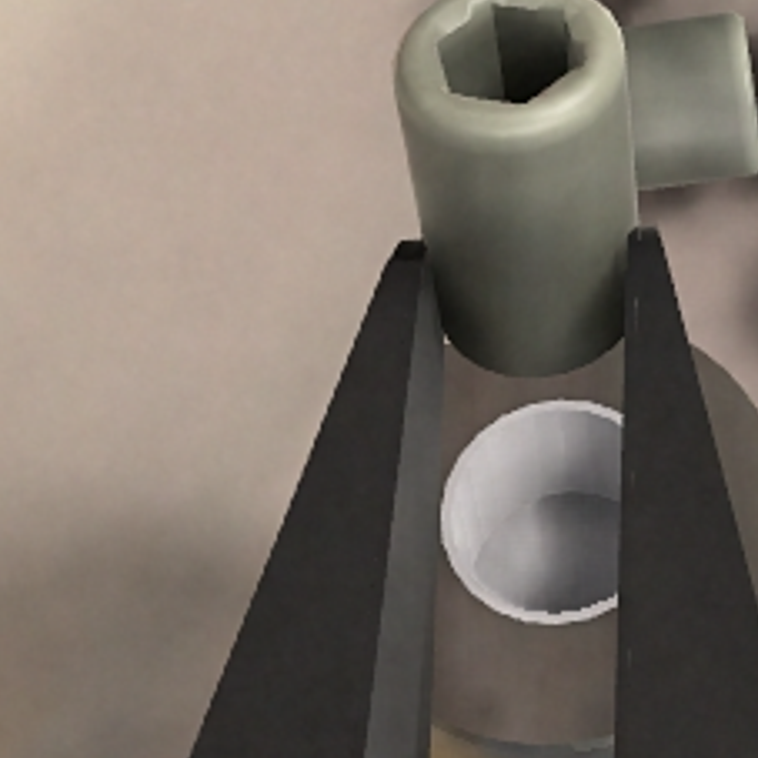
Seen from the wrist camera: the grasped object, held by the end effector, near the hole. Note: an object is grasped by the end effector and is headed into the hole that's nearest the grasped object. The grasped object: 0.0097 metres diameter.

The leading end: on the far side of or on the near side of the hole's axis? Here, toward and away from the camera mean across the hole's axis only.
Near side
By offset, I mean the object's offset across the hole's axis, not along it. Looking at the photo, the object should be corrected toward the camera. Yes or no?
No
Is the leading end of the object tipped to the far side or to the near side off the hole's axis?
Near side
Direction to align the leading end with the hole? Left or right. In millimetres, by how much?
0.5 mm left
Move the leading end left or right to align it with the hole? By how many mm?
0.5 mm left
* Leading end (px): (541, 299)
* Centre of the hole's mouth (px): (558, 506)
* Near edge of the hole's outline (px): (572, 611)
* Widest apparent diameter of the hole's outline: 218 px
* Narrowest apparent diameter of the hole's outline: 201 px
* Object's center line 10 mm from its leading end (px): (521, 154)
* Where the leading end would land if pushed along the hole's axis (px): (572, 543)
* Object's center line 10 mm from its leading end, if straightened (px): (524, 170)
